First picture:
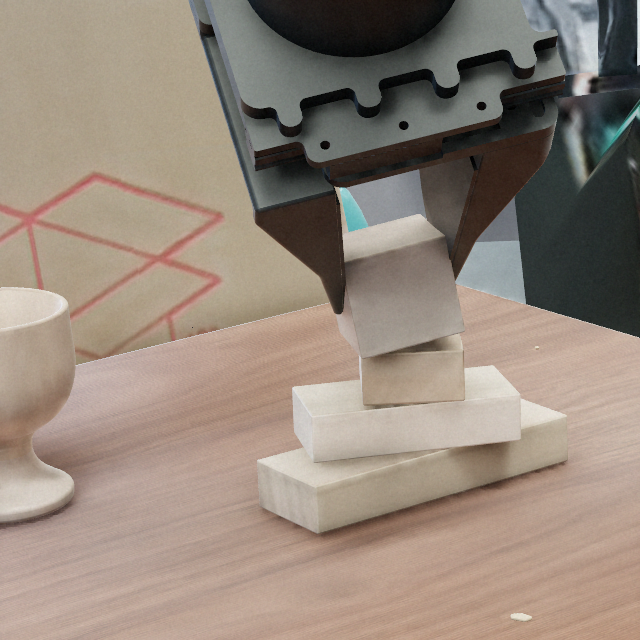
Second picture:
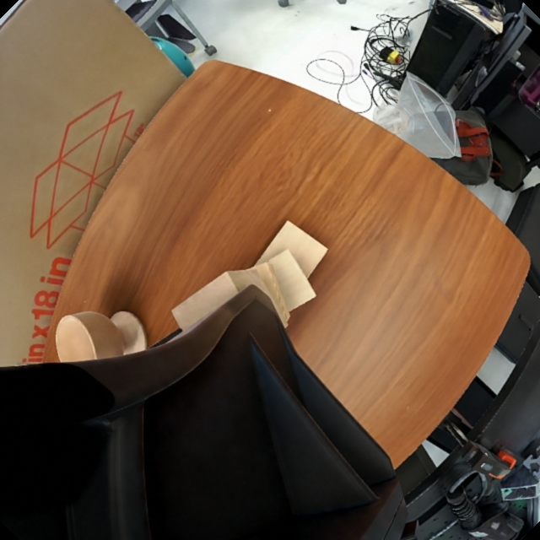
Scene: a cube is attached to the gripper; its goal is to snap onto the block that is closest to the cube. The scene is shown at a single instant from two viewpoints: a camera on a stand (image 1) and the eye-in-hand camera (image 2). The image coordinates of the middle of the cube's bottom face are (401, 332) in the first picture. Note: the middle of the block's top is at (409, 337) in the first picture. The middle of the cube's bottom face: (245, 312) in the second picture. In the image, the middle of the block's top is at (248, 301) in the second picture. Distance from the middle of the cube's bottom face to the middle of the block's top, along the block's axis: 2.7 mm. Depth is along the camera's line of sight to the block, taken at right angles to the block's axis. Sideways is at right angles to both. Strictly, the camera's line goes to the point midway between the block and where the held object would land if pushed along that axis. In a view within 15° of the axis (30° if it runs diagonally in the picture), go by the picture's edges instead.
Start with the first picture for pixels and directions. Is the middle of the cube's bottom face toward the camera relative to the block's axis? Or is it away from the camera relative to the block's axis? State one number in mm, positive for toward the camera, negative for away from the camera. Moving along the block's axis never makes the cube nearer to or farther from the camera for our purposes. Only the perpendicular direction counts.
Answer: 4.4

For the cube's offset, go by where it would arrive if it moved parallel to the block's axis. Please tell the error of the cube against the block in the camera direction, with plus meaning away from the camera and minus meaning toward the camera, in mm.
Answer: -4.4 mm

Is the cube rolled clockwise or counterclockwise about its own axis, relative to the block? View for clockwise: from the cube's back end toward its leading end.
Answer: counterclockwise

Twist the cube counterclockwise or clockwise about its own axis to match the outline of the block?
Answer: clockwise

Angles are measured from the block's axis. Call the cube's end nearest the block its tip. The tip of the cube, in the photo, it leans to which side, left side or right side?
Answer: right

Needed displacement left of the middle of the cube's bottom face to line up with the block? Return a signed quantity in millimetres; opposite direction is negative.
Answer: -2.2

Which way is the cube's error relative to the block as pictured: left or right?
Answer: Left

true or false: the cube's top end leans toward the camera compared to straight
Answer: true

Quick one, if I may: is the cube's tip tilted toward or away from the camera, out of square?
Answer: Away
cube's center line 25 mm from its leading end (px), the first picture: (384, 248)
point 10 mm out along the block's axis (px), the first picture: (408, 303)
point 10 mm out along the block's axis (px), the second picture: (243, 303)
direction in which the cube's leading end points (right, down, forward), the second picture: [0.30, -0.04, 0.95]
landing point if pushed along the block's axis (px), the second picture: (247, 311)
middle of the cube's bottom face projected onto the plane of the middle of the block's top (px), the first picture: (402, 341)

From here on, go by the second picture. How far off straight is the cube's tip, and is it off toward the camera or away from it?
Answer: 9°, toward the camera
